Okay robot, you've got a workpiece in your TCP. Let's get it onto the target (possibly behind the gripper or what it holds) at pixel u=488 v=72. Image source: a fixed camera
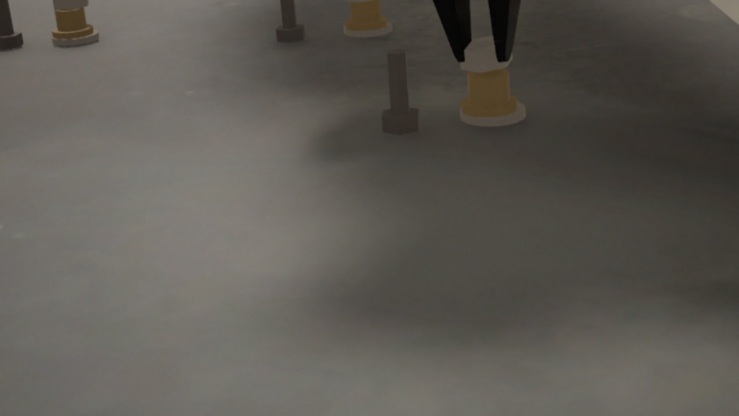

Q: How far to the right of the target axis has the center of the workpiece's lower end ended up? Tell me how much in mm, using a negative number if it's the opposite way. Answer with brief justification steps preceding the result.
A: Leading end at (486, 63), target at (488, 72)
Gap along the axis ≈ 2.1 mm
Pushed straight on, it lands at (487, 72)
Its miss has a component of 1.2 px to the left
Scale that way ≈ 4.16 px/mm
Offset = 1.2 / 4.16 = 0.3 mm
Final answer: -0.3
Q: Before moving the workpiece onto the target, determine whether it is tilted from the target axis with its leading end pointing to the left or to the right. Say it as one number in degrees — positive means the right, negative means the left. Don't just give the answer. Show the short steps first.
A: Leading end at (486, 63)
10 mm back along its center line: (482, 23)
If it were straight, that would be at (485, 22)
The difference has a component of 3.5 px to the left
At about 4.23 px/mm, that's 3.5 / 4.23 = 0.8 mm
Its back end leans asin(0.8 / 10) = 5° that way, so its leading end points to the right
Final answer: 5
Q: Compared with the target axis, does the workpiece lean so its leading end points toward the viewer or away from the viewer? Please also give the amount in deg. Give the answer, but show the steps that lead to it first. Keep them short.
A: Leading end at (486, 63)
10 mm back along its center line: (482, 23)
If it were straight, that would be at (485, 22)
The difference has a component of 0.5 px toward the viewer
At about 0.94 px/mm, that's 0.5 / 0.94 = 0.5 mm
Its back end leans asin(0.5 / 10) = 3° that way, so its leading end points away from the viewer
Final answer: away, 3 deg
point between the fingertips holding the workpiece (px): (485, 69)
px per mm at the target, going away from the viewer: 1.1
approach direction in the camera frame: [0.07, 0.93, 0.37]
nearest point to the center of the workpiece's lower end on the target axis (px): (488, 64)
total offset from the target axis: 0.4 mm
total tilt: 6 deg
